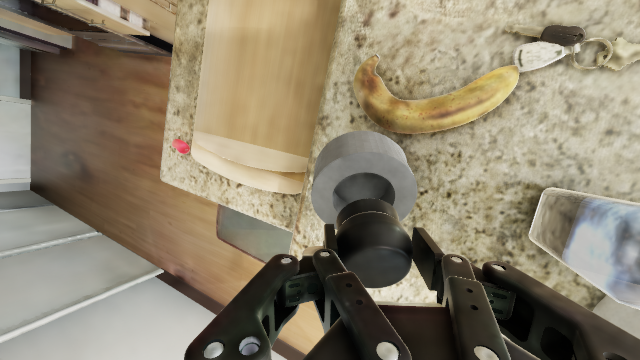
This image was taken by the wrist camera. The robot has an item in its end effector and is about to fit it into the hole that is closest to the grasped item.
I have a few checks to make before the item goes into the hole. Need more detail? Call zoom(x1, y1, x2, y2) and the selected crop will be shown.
zoom(270, 110, 450, 290)
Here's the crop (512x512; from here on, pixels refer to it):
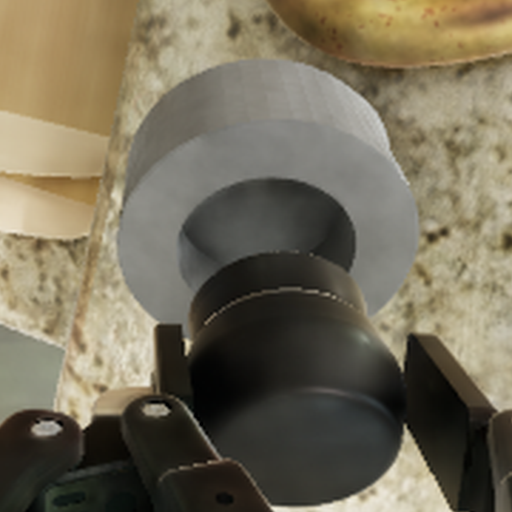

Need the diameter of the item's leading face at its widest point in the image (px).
177 px

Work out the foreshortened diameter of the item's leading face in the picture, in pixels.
128 px

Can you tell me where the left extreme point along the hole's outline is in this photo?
[177, 264]

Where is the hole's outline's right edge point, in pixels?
[356, 240]

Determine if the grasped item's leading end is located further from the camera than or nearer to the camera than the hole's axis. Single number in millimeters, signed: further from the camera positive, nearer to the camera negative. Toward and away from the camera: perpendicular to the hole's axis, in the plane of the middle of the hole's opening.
-5

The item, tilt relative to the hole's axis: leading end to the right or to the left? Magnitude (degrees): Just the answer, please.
Left, 1 degree

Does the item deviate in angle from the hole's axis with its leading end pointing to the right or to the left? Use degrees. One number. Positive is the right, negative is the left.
-1

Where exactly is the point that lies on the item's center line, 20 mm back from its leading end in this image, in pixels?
[286, 376]

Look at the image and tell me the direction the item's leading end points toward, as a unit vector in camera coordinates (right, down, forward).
[0.04, -0.55, 0.84]

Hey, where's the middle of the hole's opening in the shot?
[264, 252]

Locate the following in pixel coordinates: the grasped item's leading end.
[275, 319]

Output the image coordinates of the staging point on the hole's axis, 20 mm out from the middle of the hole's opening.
[271, 295]
